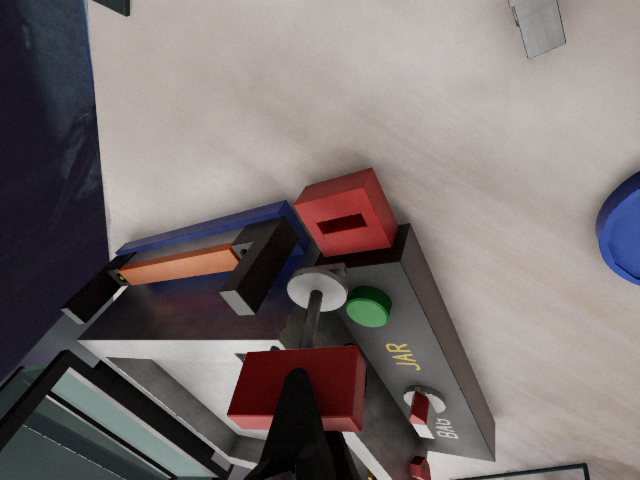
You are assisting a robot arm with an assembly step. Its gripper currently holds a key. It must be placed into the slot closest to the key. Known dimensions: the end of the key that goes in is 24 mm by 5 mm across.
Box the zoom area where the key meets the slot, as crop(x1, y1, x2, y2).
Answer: crop(200, 170, 470, 440)
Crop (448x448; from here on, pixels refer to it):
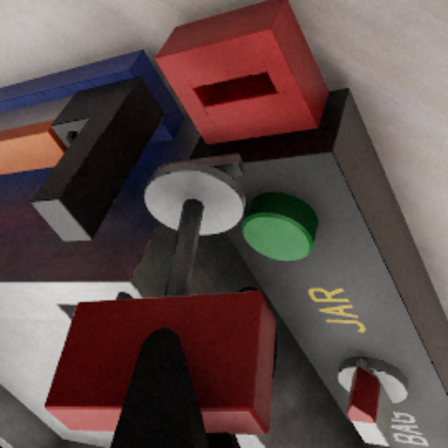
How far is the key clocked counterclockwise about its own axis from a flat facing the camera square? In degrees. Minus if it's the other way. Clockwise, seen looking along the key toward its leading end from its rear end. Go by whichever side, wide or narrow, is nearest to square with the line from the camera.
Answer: 27
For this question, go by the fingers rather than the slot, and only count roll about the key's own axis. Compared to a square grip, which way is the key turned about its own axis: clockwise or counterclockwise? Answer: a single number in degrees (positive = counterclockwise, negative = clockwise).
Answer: -9
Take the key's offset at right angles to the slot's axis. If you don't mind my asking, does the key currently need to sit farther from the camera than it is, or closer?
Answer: farther
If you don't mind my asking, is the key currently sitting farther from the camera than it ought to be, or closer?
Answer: closer
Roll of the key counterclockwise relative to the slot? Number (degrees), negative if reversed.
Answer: -8
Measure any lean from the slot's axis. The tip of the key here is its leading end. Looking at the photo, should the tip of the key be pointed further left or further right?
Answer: It should be pointed further right.
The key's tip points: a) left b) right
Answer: a
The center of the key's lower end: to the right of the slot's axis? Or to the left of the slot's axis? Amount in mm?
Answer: Right, 1 mm
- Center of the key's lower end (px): (201, 161)
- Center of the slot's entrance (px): (233, 90)
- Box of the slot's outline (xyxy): [193, 72, 276, 106]
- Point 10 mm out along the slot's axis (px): (224, 110)
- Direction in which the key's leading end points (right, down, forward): [0.15, -0.68, 0.72]
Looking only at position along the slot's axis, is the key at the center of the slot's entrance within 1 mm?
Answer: No
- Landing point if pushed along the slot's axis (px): (238, 85)
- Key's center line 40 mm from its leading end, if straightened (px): (144, 284)
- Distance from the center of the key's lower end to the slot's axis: 3 mm
